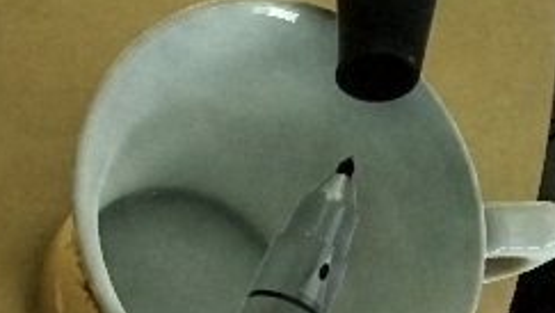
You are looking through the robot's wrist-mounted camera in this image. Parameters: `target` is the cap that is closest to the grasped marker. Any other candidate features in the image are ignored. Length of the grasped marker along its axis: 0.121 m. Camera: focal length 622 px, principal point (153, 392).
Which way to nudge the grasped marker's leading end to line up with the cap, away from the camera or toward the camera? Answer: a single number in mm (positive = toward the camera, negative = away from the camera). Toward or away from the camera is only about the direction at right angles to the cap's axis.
1.5
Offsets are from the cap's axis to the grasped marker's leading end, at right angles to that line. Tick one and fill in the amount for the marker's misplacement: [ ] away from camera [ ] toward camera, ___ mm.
Away from camera, 1.5 mm
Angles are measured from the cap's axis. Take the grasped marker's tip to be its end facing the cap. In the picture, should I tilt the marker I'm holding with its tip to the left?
Yes
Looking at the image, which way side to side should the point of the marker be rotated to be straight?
Left
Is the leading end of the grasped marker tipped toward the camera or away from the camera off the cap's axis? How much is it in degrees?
away, 7°
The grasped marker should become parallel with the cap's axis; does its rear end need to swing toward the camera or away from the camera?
away
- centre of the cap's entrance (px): (376, 77)
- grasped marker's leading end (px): (352, 154)
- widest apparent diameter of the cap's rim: 73 px
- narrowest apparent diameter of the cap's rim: 47 px
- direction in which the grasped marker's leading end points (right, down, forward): [0.42, -0.88, 0.22]
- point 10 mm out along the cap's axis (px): (366, 122)
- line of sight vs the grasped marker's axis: 52°
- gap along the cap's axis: 16.3 mm
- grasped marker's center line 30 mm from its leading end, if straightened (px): (321, 297)
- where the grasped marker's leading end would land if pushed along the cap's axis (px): (367, 81)
